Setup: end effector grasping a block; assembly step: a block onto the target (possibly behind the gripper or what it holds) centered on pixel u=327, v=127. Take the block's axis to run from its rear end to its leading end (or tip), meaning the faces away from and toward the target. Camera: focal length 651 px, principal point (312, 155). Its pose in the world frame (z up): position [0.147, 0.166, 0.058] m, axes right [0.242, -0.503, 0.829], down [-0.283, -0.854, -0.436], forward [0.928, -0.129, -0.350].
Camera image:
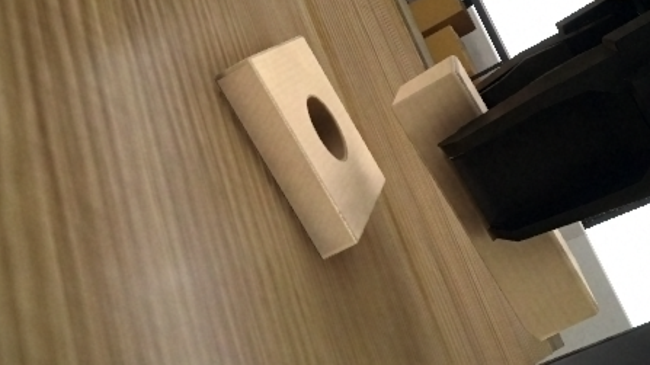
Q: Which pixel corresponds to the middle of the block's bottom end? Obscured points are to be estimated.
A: (460, 209)
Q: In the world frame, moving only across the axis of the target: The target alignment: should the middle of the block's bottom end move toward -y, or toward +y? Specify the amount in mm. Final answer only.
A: +y, 31.0 mm
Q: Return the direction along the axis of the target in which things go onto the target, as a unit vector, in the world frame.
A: [0.00, 0.00, -1.00]
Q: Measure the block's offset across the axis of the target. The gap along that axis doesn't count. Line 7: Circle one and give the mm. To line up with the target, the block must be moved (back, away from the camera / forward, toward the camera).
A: Forward, toward the camera, 3.0 mm
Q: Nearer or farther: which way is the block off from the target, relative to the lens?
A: Farther
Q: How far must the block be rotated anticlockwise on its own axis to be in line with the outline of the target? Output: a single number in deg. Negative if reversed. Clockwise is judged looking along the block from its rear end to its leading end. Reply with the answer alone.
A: 1
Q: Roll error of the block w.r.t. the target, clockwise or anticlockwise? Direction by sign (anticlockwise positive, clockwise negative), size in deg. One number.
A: -1
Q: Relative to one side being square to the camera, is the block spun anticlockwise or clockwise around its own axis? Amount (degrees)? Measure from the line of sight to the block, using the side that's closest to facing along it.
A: Anticlockwise, 17°
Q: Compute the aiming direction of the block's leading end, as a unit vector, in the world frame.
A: [-0.08, -0.04, -1.00]
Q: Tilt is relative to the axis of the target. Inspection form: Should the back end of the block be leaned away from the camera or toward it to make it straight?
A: The back end should be leaned 4° toward the camera.
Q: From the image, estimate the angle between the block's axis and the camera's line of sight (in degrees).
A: 83°
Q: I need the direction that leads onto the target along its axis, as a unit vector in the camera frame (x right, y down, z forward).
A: [-0.83, 0.44, 0.35]
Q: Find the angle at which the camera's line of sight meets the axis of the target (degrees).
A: 72°
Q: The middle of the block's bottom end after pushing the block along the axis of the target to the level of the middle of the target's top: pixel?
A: (388, 241)
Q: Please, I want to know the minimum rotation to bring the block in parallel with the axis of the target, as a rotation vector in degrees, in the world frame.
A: [3, -5, 0]
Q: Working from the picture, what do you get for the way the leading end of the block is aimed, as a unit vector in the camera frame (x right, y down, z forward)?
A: [-0.82, 0.50, 0.28]
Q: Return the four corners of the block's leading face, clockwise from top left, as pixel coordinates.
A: (395, 89), (519, 289), (535, 348), (386, 109)
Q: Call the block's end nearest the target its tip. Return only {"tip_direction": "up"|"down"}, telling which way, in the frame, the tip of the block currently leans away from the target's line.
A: {"tip_direction": "down"}
